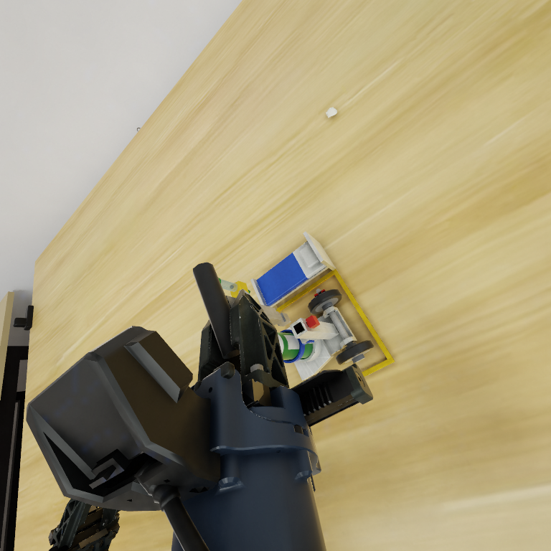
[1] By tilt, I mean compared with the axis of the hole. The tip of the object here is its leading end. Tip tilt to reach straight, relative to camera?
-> 5° toward the camera.
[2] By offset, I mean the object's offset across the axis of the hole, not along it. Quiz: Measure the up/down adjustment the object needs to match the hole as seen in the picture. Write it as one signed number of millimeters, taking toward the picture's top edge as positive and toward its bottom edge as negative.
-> -5.9 mm
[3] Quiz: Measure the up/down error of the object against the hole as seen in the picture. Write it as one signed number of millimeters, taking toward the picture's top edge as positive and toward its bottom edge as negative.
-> +5.9 mm
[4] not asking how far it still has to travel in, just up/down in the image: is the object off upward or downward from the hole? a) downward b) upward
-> b
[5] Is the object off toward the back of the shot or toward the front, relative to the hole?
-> Toward the back
